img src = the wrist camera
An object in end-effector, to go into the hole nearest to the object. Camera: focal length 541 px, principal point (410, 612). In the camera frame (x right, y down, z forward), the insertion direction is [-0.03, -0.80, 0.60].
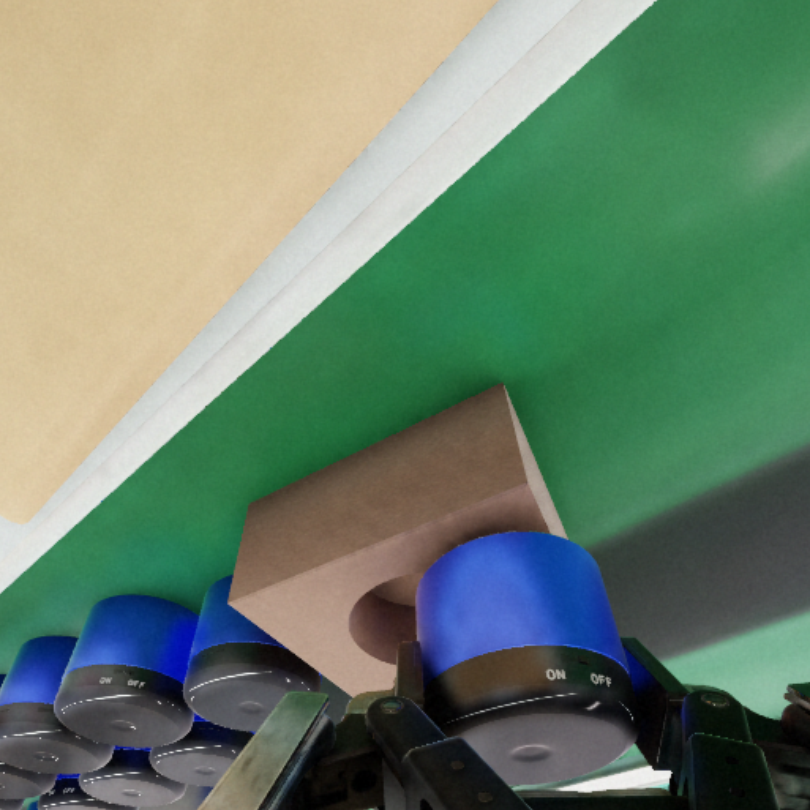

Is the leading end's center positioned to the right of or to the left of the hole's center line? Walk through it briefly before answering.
Leading end at (506, 595), hole at (430, 625)
Gap along the axis ≈ 5.6 mm
Pushed straight in, it lands at (504, 582)
Its miss has a component of 77.9 px to the right
Scale that way ≈ 2.88 px/mm
Offset = 77.9 / 2.88 = 27.0 mm
=> right
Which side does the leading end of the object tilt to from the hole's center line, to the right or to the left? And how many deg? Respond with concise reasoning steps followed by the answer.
Leading end at (506, 595)
50 mm back along its center line: (528, 740)
If it were straight, that would be at (532, 740)
The difference has a component of 3.4 px to the left
At about 3.76 px/mm, that's 3.4 / 3.76 = 0.9 mm
Its rear end leans asin(0.9 / 50) = 1° that way, so its leading end points to the right
=> 1° right
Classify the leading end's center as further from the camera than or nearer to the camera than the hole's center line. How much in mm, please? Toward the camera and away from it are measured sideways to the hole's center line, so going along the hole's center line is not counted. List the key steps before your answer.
Leading end at (506, 595), hole at (430, 625)
Gap along the axis ≈ 5.6 mm
Pushed straight in, it lands at (504, 582)
Its miss has a component of 34.5 px nearer to the camera
Scale that way ≈ 1.73 px/mm
Offset = 34.5 / 1.73 = 19.9 mm
=> 19.9 mm nearer
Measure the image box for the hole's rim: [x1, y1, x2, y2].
[348, 571, 513, 668]
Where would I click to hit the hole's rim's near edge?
(419, 572)
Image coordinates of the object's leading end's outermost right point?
(600, 585)
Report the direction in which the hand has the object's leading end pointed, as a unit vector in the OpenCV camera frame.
[-0.01, -0.80, 0.60]
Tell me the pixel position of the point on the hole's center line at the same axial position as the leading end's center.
(431, 638)
